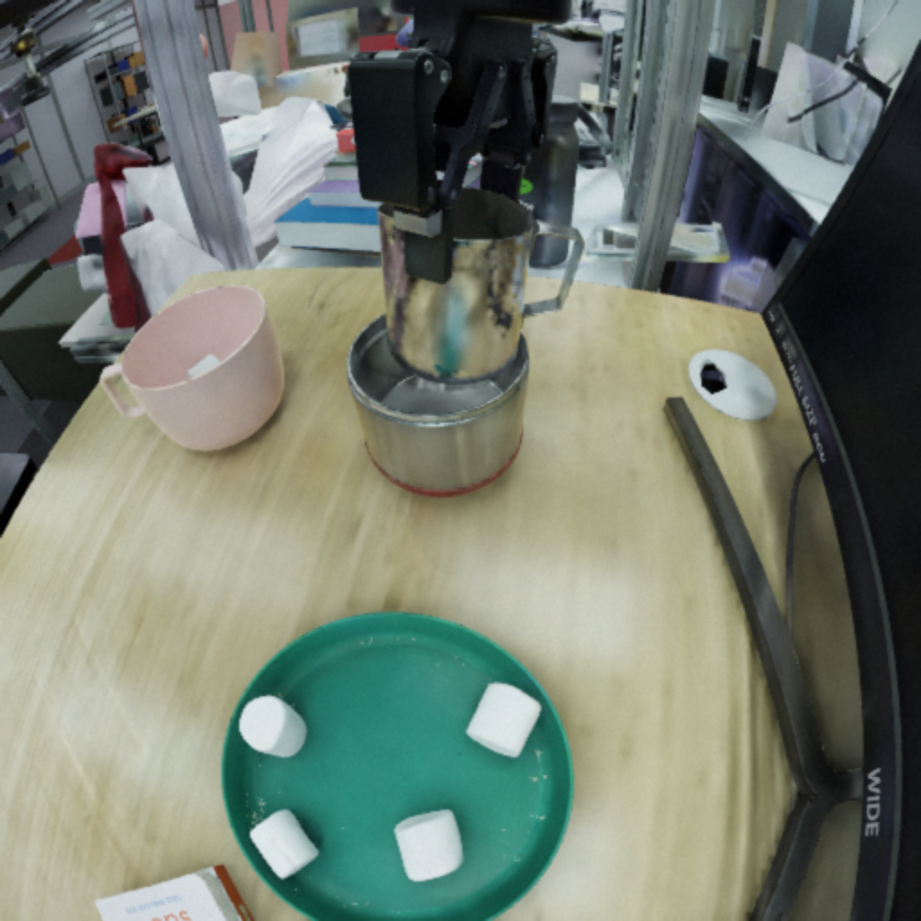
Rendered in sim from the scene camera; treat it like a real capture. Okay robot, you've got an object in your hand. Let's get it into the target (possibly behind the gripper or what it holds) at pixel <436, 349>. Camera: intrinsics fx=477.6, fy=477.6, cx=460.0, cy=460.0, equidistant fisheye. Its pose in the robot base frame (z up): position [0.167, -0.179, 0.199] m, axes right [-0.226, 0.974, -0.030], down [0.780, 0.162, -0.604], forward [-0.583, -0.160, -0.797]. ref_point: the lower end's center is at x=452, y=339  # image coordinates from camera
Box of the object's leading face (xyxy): [386, 302, 517, 385]
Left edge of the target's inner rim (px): x=349, y=357
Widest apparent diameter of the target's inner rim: 176 px
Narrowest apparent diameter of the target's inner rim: 112 px
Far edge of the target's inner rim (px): x=434, y=300
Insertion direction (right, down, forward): [0.03, 0.60, 0.80]
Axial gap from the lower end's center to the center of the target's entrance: 7.8 mm
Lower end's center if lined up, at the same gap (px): x=436, y=339
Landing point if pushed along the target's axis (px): x=452, y=349
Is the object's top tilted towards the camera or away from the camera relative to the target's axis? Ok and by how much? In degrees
1 degree towards
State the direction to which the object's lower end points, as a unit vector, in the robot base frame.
[0.01, -0.12, -0.99]
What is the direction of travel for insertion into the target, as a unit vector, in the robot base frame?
[0.00, 0.00, -1.00]
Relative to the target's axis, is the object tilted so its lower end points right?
No
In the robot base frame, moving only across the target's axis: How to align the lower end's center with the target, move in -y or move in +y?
-y
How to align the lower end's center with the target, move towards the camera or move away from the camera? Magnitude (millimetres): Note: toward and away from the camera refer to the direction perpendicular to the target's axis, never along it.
1.1 mm away
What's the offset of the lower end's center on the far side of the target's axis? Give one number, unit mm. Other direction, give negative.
-1.1
